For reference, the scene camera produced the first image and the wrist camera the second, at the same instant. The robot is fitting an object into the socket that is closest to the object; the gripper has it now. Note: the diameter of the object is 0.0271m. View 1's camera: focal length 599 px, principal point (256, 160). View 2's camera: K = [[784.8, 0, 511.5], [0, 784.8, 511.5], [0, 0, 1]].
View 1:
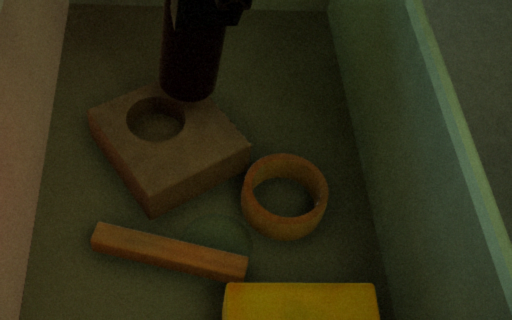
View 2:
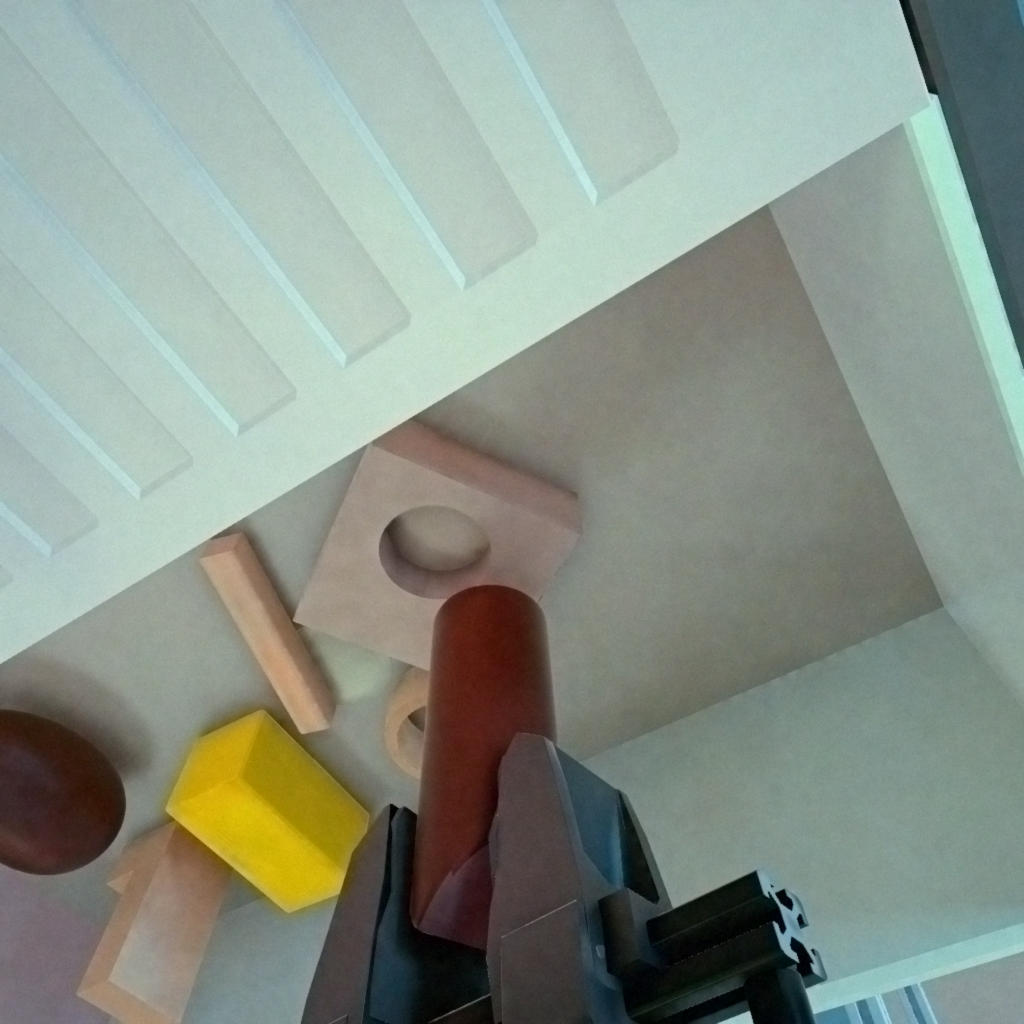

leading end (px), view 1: (187, 80)
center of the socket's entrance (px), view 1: (156, 118)
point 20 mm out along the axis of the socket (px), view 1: (154, 90)
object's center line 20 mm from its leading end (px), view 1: (191, 50)
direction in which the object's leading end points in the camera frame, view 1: [-0.18, 0.58, 0.80]
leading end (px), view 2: (490, 627)
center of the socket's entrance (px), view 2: (435, 553)
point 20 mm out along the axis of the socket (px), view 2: (427, 601)
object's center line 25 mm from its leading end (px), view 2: (490, 707)
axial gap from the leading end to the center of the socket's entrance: 19 mm
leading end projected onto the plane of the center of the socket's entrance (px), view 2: (492, 581)
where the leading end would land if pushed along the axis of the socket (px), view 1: (186, 107)
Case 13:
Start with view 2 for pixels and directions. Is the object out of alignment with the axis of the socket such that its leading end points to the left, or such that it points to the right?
left
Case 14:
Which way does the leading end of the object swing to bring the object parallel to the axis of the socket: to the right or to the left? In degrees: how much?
right, 2°
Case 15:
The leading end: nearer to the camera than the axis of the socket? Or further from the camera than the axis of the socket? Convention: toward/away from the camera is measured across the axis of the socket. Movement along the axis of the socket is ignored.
further
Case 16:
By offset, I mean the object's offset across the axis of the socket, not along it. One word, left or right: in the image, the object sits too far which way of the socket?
right
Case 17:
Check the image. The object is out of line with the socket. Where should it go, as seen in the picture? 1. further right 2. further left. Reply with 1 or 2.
2
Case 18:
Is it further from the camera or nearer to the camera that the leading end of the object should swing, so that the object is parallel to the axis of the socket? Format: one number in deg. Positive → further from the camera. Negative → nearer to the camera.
4
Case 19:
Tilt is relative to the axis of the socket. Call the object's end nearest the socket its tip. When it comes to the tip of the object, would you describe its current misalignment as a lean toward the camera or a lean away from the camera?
Toward
